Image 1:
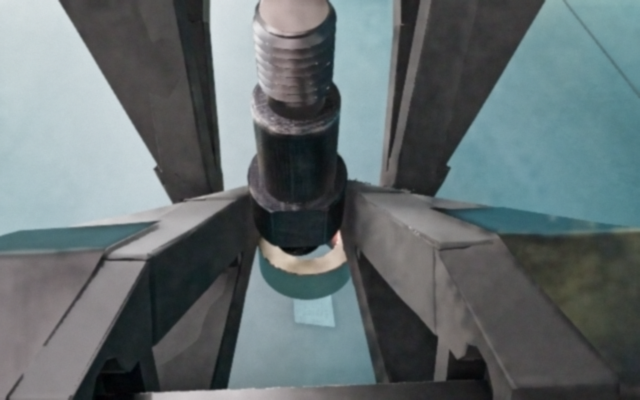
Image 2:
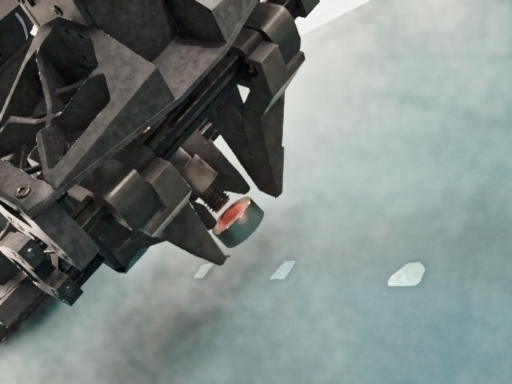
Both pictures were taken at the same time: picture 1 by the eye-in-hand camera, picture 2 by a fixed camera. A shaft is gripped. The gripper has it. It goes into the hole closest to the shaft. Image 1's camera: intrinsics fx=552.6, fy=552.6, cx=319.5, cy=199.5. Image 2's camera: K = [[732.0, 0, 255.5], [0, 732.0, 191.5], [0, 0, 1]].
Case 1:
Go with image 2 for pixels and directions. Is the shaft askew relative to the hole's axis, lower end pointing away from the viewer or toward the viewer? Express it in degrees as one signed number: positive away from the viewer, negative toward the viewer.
-13
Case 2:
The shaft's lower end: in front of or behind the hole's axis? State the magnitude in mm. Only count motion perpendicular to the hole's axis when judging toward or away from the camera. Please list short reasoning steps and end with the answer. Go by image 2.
Image 2: lower end at [224, 205], hole at [230, 214]
Image 1: lower end at [298, 236], hole at [307, 235]
Let g be the gap along the axis, d the offset away from image 2's camera, and s the offset to the right in image 2
s ≈ 0.8 mm
In image 2 it looks 5.5 mm out along the axis: 0.96 g + 0.28 d = 5.5
In image 1 it looks -0.3 mm out along the axis: 0.67 g - 0.71 d + 0.23 s = -0.3
Solving: g = 4.3 mm, d = 4.8 mm
Final answer: Behind, 4.8 mm
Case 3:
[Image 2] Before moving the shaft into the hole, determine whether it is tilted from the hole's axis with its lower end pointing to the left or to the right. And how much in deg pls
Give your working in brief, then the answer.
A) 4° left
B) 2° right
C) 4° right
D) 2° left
Lower end at [224, 205]
30 mm back along its center line: [177, 164]
If it were straight, that would be at [180, 162]
The difference has a component of 4.3 px to the left
At about 2.1 px/mm, that's 4.3 / 2.1 = 2.0 mm
Its top leans asin(2.0 / 30) = 4° that way, so its lower end points to the right
Final answer: C
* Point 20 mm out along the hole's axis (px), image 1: [308, 176]
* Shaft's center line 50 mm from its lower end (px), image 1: [294, 91]
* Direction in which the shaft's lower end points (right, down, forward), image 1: [-0.02, 0.53, 0.85]
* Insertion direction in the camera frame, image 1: [-0.03, 0.71, 0.70]
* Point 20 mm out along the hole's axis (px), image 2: [202, 185]
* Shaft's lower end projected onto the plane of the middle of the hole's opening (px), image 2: [230, 211]
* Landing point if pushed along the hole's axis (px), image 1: [298, 248]
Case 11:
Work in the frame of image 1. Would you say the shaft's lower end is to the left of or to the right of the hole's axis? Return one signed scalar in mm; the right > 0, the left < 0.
-2.2
